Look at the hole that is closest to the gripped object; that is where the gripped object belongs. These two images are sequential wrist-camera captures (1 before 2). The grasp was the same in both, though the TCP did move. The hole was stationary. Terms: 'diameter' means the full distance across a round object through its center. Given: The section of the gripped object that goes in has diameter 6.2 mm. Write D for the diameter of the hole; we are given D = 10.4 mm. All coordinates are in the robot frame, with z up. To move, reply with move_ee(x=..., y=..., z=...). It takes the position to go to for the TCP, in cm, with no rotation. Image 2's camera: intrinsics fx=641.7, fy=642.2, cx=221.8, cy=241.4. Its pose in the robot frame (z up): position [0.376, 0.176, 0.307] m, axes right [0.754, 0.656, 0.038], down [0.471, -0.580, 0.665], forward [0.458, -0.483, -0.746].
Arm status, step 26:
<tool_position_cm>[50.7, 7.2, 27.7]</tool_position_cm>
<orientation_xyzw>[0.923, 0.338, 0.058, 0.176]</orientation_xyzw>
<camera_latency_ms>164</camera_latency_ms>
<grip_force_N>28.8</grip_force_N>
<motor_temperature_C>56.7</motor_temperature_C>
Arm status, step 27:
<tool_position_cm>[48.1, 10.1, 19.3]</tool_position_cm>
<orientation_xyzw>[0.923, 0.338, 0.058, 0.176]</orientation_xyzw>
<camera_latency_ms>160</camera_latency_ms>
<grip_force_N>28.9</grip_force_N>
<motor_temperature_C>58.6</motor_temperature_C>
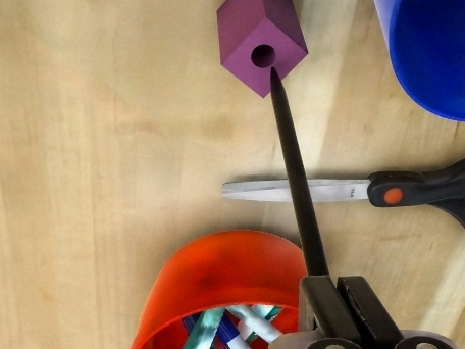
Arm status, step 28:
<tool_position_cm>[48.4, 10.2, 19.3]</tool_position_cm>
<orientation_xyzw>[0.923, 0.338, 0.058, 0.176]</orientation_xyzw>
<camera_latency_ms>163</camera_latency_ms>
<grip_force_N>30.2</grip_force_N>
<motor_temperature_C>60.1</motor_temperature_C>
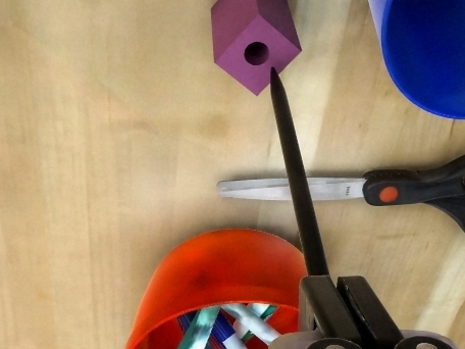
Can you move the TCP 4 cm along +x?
move_ee(x=52.4, y=10.2, z=19.3)
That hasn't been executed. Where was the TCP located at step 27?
[48.1, 10.1, 19.3]
